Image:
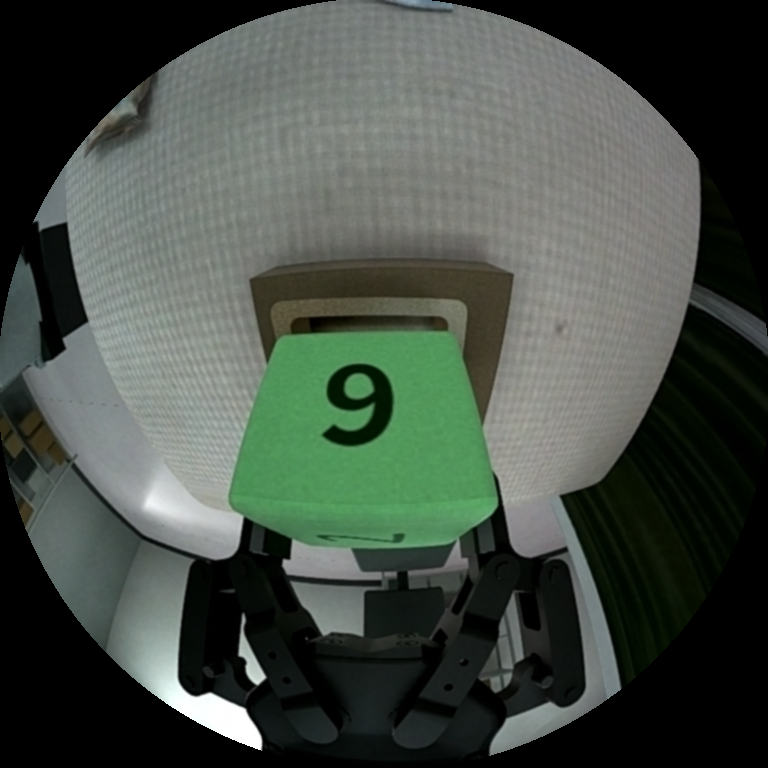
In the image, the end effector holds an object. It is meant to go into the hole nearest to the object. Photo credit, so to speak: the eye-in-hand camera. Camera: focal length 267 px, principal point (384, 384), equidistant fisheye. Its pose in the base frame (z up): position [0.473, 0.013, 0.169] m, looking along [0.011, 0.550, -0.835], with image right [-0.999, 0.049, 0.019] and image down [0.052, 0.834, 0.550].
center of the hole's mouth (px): (372, 382)
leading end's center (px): (371, 386)
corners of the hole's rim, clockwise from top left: (289, 318), (451, 313), (437, 431), (313, 433)
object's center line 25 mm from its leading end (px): (370, 430)
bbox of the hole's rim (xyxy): [289, 313, 451, 433]
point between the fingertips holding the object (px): (370, 469)
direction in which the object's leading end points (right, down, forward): [-0.02, -0.76, 0.65]
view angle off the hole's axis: 33.0 degrees
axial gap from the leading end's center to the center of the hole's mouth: 12.0 mm
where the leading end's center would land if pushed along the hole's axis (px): (371, 373)
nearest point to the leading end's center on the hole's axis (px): (371, 395)
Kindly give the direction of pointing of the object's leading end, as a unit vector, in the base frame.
[-0.02, -0.27, -0.96]
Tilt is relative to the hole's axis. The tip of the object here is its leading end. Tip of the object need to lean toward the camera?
No
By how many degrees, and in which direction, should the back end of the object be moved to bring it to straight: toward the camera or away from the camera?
15.7°, toward the camera
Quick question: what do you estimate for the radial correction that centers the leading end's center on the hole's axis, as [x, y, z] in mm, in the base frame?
[0.2, 5.5, 0.0]
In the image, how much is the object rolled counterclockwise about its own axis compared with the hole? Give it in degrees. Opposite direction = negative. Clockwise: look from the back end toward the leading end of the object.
1.2
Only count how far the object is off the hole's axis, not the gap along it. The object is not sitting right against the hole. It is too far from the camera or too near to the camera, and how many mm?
Too near to the camera, by 5.5 mm.
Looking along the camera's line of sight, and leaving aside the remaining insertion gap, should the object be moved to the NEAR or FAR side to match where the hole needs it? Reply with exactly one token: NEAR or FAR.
FAR
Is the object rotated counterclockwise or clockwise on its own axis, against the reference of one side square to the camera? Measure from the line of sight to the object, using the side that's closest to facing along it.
counterclockwise
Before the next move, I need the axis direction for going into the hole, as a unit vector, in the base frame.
[0.00, 0.00, -1.00]
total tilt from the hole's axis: 15.7 degrees
